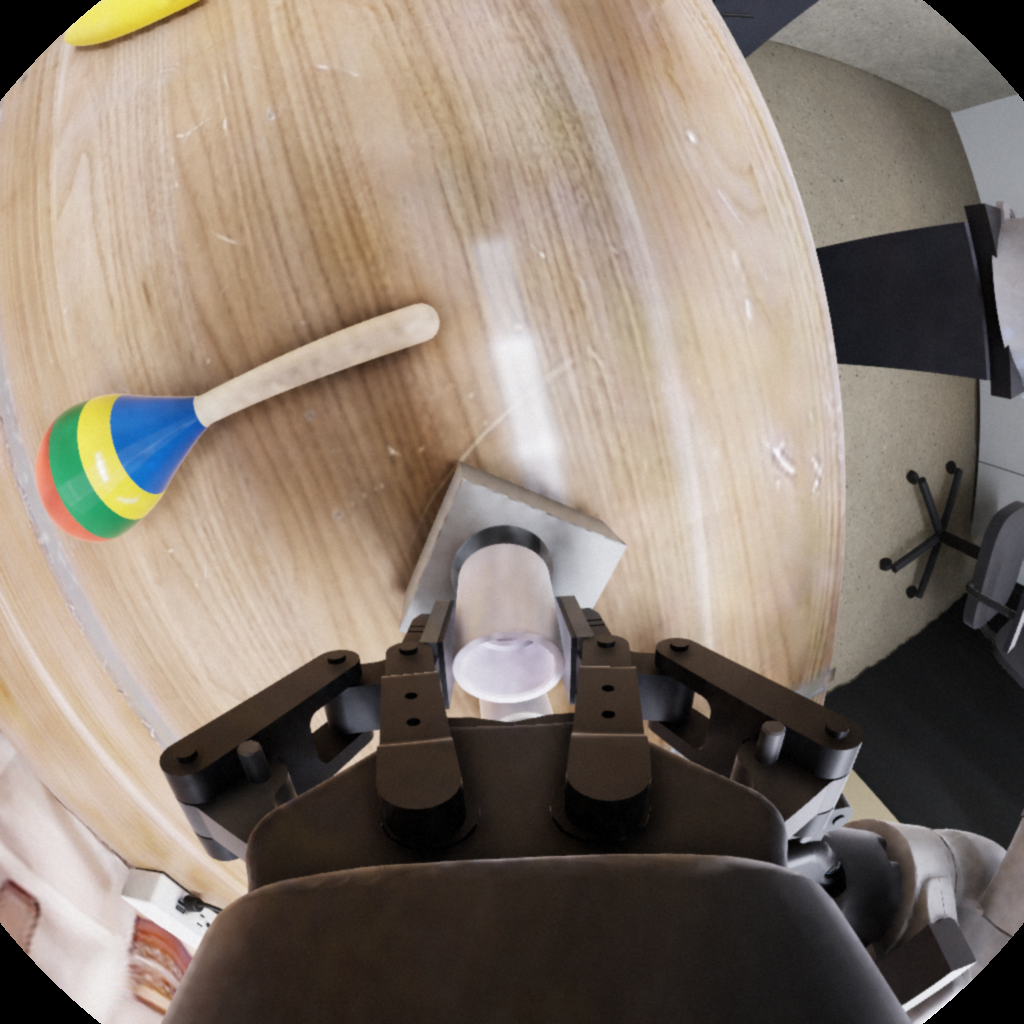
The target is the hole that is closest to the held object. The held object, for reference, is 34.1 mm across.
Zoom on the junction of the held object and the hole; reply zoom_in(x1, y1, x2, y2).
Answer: zoom_in(370, 470, 620, 720)
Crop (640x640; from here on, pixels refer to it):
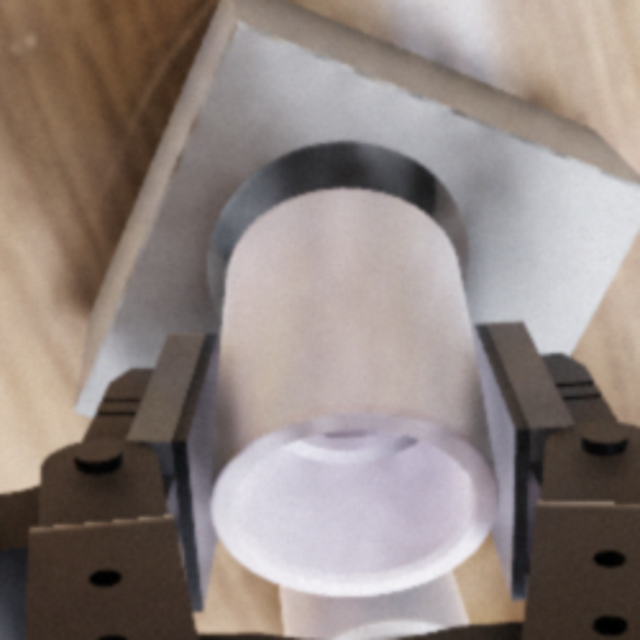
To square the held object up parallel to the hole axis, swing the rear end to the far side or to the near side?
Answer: Near side
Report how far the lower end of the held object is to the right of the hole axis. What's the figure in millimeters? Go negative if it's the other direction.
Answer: 0
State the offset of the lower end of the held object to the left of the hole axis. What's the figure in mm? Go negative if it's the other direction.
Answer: 0
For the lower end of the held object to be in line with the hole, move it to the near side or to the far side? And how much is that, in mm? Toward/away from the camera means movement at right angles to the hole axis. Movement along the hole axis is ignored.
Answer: 0 mm
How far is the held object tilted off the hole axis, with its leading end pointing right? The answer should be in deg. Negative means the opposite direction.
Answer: +7.8
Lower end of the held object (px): (343,283)
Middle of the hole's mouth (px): (339,266)
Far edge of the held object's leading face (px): (369,365)
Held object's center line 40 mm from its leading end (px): (354,490)
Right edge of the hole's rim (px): (466,230)
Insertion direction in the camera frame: [-0.14, -0.30, 0.95]
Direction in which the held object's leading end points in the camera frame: [-0.05, -0.50, 0.87]
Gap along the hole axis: 6 mm
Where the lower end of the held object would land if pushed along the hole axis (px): (338,267)
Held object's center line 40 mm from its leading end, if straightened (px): (385,433)
